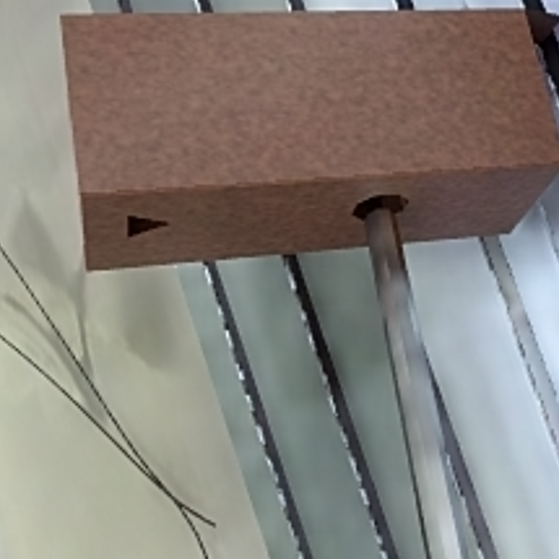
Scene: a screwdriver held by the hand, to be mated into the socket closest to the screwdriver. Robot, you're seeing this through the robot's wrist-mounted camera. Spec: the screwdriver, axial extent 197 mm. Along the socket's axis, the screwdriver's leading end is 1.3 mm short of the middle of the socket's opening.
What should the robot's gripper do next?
Swing the screwdriver's rear end 19 degrees farther from the camera, pivoting on its leading end. Shift the screwdriver 2.5 mm closer to the camera. Then guide it straight in.
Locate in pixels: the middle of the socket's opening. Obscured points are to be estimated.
(380, 207)
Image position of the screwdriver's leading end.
(380, 219)
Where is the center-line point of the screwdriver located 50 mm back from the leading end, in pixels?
(428, 457)
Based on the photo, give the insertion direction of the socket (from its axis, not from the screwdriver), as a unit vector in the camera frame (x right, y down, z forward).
[-0.21, -0.92, 0.33]
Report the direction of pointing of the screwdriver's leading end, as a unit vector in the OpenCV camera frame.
[-0.17, -0.77, 0.62]
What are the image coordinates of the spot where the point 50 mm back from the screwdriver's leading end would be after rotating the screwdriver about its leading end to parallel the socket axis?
(438, 488)
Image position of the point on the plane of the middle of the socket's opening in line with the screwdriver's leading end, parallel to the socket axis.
(378, 213)
